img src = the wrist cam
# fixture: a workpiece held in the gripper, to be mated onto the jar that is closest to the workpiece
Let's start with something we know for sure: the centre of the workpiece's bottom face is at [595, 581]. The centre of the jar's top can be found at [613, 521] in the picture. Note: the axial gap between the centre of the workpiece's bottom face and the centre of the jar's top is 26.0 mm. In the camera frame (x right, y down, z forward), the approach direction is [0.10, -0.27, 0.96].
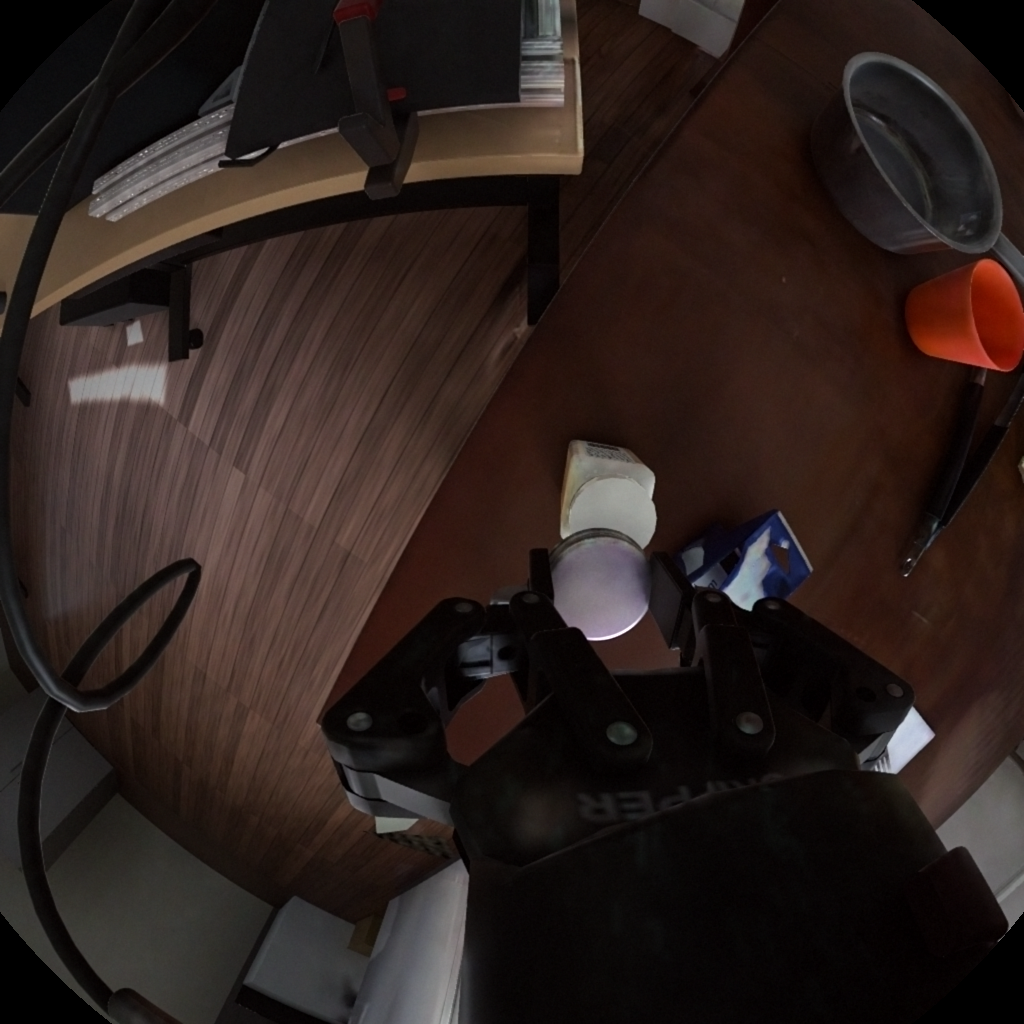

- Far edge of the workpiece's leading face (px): [608, 628]
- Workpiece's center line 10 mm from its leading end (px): [599, 591]
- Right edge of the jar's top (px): [655, 509]
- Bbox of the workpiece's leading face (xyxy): [539, 527, 650, 630]
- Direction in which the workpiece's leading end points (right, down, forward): [0.02, -0.23, 0.97]
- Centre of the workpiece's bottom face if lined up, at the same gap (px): [620, 541]
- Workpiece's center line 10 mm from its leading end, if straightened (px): [597, 592]
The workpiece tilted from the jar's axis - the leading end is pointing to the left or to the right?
Left
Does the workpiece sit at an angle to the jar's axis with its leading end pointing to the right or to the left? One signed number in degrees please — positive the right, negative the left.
-6
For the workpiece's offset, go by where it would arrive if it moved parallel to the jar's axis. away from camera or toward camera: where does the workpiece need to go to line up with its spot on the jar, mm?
toward camera, 13.6 mm
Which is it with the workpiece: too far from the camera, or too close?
Too far from the camera, 13.6 mm.
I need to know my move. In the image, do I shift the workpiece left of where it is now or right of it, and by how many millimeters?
Right of it, 13.4 mm
